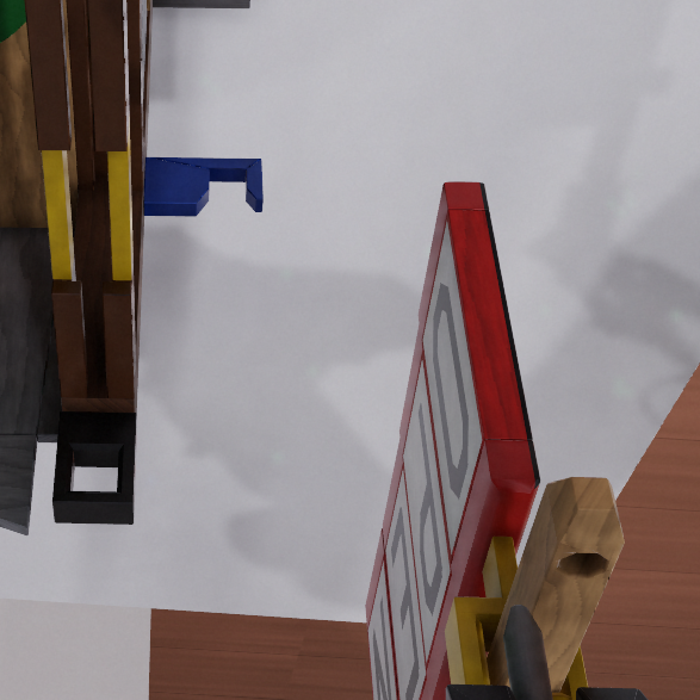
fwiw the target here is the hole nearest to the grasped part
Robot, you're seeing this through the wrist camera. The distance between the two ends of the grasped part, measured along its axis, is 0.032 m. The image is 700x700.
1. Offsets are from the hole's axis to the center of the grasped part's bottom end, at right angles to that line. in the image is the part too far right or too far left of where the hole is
too far left
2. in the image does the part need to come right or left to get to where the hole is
right
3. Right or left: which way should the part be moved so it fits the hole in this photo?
right
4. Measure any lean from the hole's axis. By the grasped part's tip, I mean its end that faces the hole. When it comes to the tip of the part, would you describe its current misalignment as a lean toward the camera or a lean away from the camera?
Toward
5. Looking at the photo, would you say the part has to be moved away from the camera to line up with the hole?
No
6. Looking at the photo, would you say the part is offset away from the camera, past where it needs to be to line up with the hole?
Yes
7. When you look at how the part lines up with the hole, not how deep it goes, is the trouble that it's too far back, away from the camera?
Yes
